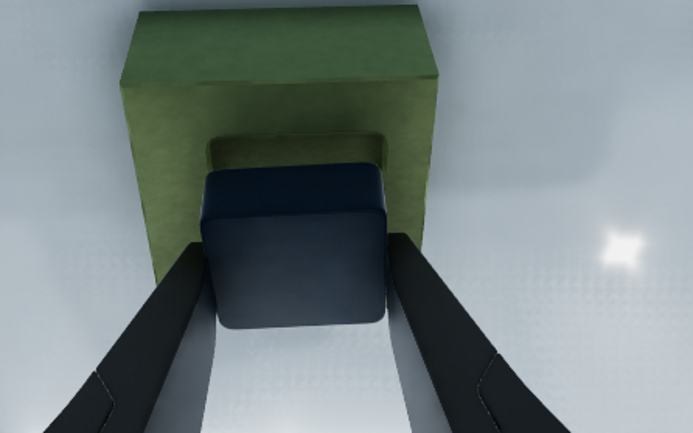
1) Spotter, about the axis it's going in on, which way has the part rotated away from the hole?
Counterclockwise
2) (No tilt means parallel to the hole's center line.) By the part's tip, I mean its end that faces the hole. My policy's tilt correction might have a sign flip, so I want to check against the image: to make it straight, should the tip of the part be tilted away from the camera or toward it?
The tip should be tilted away from the camera.
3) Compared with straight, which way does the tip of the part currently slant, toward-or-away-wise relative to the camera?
Toward the camera
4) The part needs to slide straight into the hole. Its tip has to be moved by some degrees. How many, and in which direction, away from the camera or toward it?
3.6 degrees, away from the camera.
